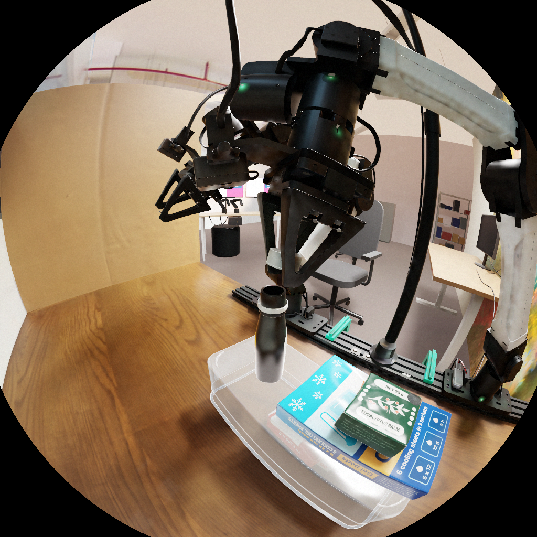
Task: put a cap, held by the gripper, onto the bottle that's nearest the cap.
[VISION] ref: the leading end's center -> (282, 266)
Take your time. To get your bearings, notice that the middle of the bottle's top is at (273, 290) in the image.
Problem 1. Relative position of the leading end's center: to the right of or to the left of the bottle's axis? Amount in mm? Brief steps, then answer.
Leading end at (282, 266), bottle at (273, 290)
Gap along the axis ≈ 24.8 mm
Pushed straight on, it lands at (280, 291)
Its miss has a component of 7.6 px to the right
Scale that way ≈ 1.05 px/mm
Offset = 7.6 / 1.05 = 7.2 mm
Final answer: Right, 7.2 mm

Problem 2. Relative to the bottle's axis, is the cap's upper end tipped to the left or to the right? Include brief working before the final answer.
Leading end at (282, 266)
10 mm back along its center line: (285, 256)
If it were straight, that would be at (283, 256)
The difference has a component of 2.3 px to the right
At about 1.12 px/mm, that's 2.3 / 1.12 = 2.1 mm
Its upper end leans asin(2.1 / 10) = 12° that way, so its leading end points to the left
Final answer: Right

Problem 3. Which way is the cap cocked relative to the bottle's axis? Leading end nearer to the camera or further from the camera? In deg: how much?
Nearer, 9°

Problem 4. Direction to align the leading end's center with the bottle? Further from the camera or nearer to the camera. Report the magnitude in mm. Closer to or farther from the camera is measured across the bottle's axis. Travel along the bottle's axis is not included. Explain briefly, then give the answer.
Leading end at (282, 266), bottle at (273, 290)
Gap along the axis ≈ 24.8 mm
Pushed straight on, it lands at (280, 291)
Its miss has a component of 0.5 px nearer to the camera
Scale that way ≈ 0.48 px/mm
Offset = 0.5 / 0.48 = 1.0 mm
Final answer: Further, 1.0 mm

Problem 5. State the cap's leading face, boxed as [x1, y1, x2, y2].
[266, 261, 298, 272]

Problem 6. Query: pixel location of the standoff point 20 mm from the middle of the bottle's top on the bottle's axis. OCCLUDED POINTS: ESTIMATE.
(274, 270)

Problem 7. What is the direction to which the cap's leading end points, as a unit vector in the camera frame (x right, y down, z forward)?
[-0.24, 0.94, 0.22]

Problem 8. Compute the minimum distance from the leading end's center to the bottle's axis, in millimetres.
7.3 mm
